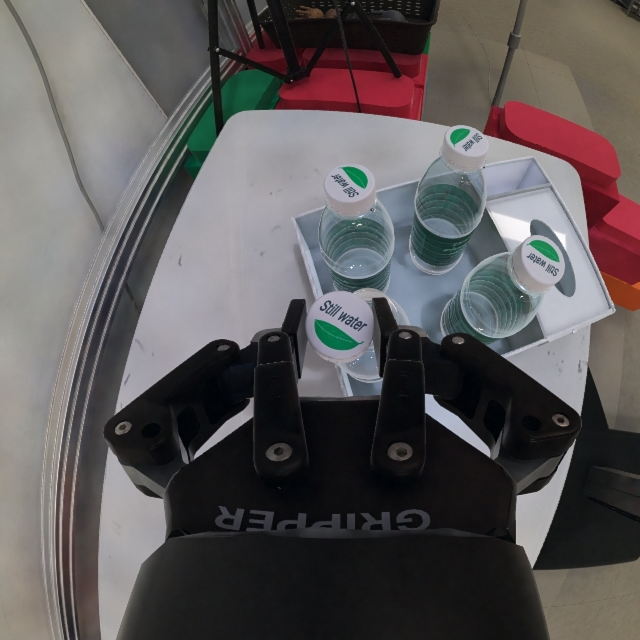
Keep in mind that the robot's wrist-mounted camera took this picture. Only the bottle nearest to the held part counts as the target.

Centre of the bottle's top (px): (367,310)
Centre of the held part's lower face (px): (340,330)
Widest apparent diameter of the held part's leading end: 66 px
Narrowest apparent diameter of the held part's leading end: 65 px
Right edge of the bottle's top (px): (392,309)
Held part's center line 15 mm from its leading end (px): (340,324)
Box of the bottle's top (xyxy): [343, 287, 392, 335]
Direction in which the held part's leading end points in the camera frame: [0.07, 0.21, 0.98]
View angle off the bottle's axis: 15°
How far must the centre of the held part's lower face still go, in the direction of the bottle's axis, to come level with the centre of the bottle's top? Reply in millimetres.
Can't tell exactly when looking along the axis: roughly 0 to 11 mm. A look from the side would help.
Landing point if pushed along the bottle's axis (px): (341,332)
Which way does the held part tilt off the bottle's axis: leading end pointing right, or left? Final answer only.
Left
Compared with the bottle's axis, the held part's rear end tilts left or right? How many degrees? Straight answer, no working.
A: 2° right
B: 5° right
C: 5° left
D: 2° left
B
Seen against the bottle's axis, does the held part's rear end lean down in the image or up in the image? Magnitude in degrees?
Down, 1°
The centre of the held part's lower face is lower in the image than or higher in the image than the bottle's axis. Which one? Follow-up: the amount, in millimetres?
Lower, 10.9 mm
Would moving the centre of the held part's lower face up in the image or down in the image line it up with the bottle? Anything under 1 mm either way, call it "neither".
Up
